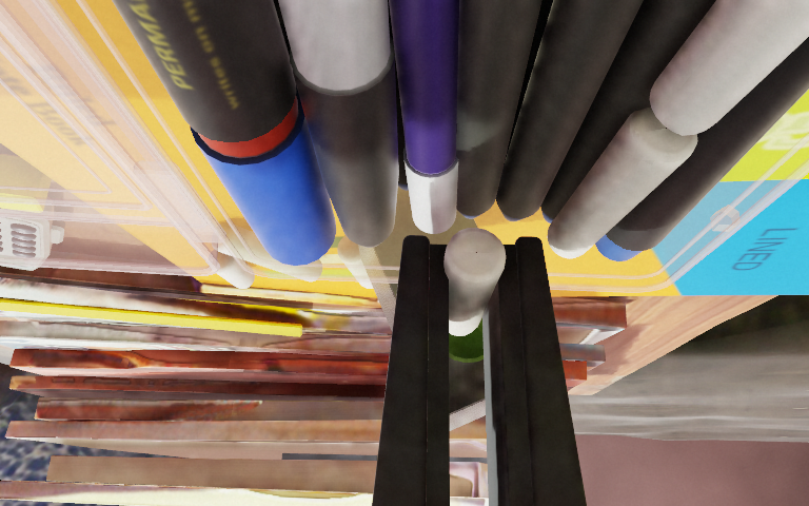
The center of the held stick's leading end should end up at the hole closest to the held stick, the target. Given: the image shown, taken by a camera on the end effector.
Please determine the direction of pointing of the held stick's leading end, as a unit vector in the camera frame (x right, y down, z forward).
[0.01, 0.35, 0.94]

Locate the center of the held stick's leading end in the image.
(459, 316)

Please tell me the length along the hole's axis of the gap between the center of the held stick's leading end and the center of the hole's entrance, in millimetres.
5

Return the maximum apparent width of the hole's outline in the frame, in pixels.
66

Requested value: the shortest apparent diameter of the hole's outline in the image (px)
63

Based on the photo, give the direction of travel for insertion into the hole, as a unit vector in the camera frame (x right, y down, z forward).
[0.00, 0.36, 0.93]

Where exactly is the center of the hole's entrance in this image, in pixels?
(467, 325)

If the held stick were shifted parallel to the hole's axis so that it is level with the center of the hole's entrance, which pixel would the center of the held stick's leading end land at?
(457, 323)

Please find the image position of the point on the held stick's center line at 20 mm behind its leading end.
(467, 286)
